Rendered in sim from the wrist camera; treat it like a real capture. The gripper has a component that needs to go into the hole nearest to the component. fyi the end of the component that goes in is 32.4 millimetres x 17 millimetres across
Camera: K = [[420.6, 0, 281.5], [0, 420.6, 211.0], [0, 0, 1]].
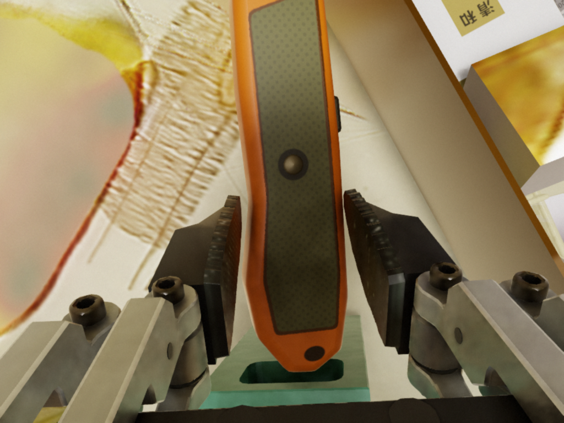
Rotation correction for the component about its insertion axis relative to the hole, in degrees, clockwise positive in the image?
+20.8
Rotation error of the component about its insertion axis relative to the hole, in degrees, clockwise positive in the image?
-20.8
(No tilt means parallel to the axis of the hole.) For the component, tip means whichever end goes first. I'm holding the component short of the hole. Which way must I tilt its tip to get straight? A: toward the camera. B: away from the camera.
A
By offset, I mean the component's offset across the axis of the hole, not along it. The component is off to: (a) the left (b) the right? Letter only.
b
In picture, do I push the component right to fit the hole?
No
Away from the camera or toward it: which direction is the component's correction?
Away from the camera.
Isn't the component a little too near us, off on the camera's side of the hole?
Yes
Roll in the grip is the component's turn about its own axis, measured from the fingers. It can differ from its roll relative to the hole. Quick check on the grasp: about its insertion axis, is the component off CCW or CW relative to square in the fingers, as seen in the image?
CCW
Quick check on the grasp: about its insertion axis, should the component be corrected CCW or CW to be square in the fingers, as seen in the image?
CW
